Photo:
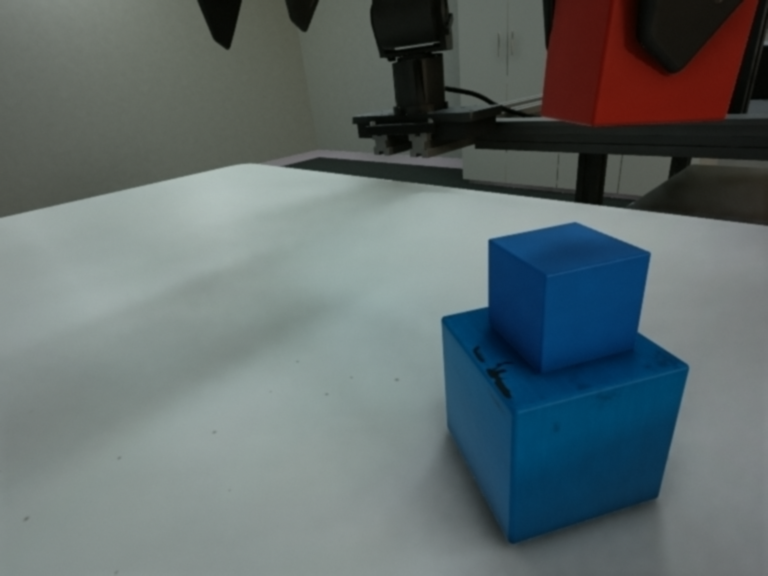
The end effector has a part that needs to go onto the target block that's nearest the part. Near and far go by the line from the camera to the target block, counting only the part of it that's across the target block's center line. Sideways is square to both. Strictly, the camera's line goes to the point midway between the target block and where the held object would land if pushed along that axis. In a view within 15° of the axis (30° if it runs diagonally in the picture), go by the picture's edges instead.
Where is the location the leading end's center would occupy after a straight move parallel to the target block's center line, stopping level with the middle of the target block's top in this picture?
(607, 237)

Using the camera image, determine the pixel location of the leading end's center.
(621, 118)

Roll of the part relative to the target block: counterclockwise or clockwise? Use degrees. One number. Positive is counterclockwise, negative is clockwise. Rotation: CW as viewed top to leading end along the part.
-11

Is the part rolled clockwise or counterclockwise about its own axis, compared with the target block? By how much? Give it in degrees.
11° clockwise

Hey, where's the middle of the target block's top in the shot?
(562, 244)

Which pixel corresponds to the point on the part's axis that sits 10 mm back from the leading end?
(630, 71)

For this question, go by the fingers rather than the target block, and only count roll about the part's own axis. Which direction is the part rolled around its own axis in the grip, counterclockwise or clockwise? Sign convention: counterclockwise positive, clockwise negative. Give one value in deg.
-10

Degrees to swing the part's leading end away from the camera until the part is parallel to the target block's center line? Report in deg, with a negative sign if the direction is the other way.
2

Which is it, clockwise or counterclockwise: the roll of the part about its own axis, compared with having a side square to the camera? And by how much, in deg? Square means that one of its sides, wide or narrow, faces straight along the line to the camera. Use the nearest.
31° counterclockwise

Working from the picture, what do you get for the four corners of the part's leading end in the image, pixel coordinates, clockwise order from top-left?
(539, 117), (645, 112), (726, 120), (591, 126)

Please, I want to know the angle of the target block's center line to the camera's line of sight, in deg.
69

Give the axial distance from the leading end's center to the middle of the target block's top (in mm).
30

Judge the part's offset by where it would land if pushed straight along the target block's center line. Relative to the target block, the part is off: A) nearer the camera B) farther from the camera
B

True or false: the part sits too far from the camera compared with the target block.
True

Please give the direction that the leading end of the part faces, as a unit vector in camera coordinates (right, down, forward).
[0.04, 0.90, 0.43]

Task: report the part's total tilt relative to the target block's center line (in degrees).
4
